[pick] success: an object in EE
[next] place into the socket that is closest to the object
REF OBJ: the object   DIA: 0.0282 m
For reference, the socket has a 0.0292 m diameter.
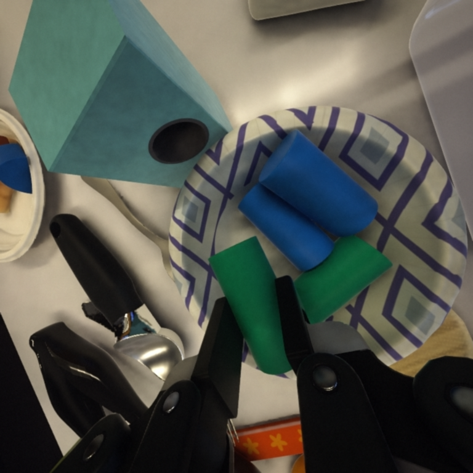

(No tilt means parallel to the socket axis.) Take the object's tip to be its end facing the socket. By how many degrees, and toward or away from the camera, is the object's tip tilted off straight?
4 degrees, away from the camera.
